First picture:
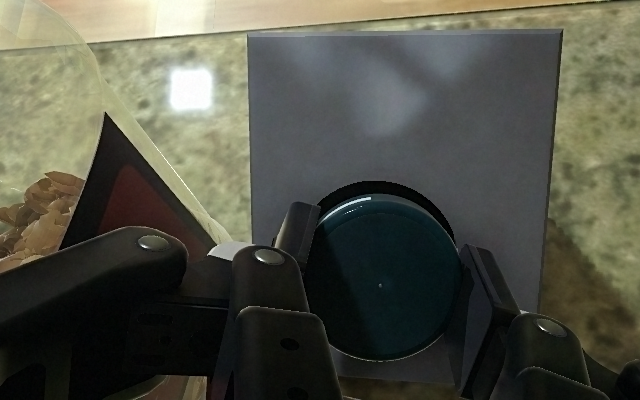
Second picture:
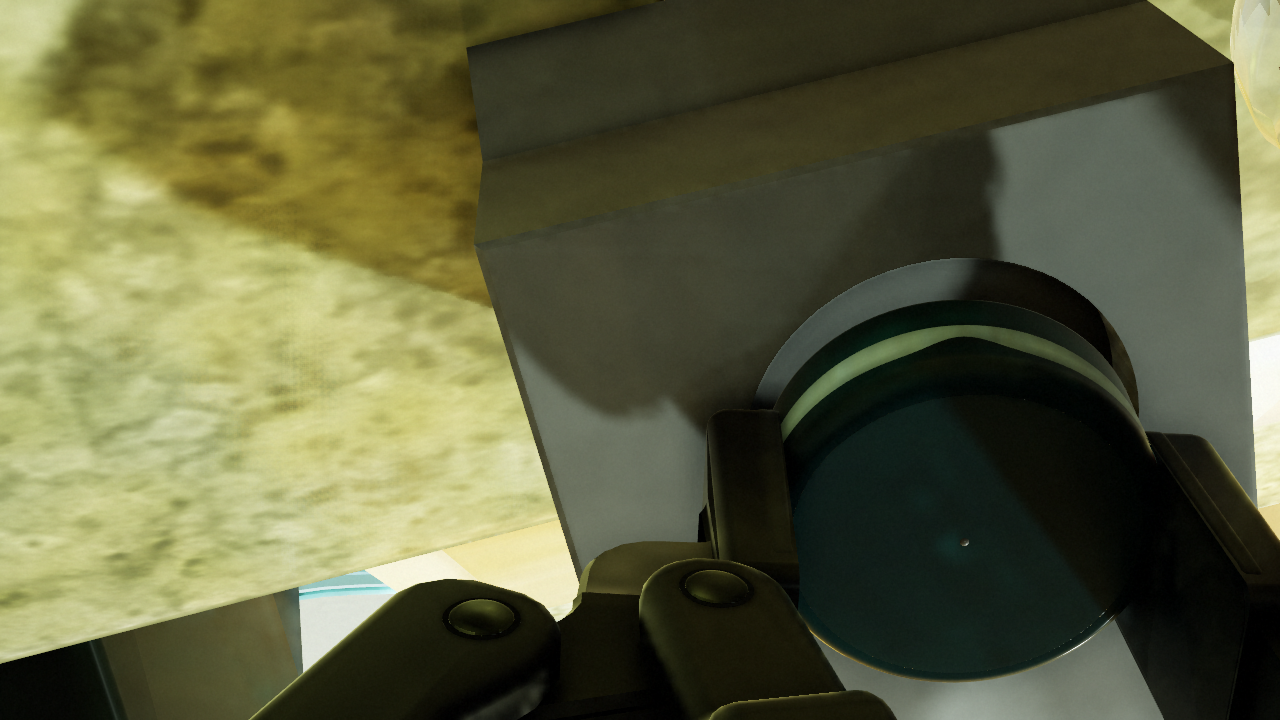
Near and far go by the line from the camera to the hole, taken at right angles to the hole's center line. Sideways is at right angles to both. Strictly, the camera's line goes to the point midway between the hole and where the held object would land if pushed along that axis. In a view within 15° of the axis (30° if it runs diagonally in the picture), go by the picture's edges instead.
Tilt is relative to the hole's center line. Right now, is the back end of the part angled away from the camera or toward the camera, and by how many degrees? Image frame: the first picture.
Toward the camera, 3 degrees

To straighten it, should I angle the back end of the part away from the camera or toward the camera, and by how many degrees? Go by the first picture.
Away from the camera, 3 degrees

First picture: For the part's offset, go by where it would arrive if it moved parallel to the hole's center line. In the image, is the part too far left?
No

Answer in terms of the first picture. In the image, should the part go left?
Yes

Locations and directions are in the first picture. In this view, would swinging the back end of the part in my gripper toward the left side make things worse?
No

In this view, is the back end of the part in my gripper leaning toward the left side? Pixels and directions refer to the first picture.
No
